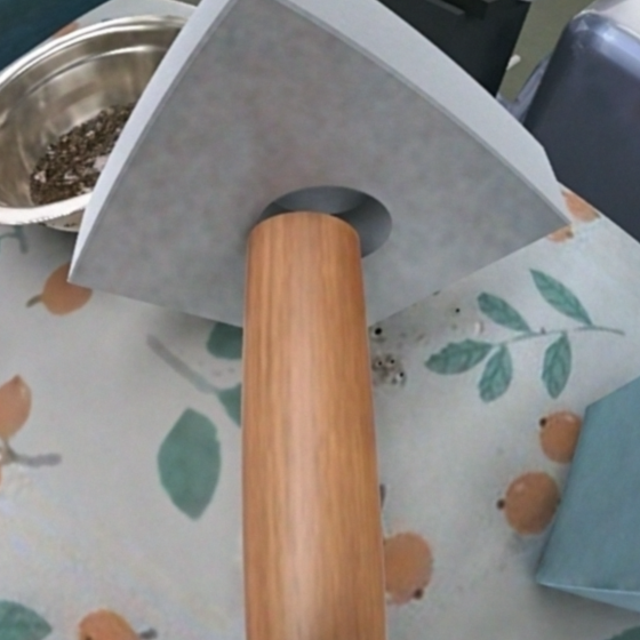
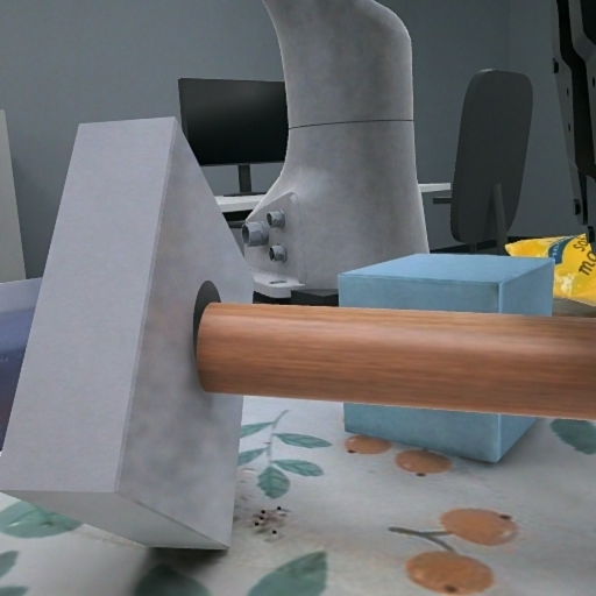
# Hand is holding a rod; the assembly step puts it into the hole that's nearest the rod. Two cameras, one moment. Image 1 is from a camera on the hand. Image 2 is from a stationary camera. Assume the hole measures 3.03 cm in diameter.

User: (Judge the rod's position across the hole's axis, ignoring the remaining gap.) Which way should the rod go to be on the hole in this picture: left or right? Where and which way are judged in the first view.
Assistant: right
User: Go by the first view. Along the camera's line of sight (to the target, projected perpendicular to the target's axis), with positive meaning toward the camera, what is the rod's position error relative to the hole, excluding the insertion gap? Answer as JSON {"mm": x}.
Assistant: {"mm": -3.0}
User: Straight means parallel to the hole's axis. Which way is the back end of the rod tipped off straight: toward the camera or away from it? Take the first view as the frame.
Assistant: The back end is tipped away from the camera.
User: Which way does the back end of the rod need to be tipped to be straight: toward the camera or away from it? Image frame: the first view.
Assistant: The back end needs to be tipped toward the camera.
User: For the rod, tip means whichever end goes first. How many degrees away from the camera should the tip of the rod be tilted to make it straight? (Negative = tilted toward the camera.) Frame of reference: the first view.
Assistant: 4°
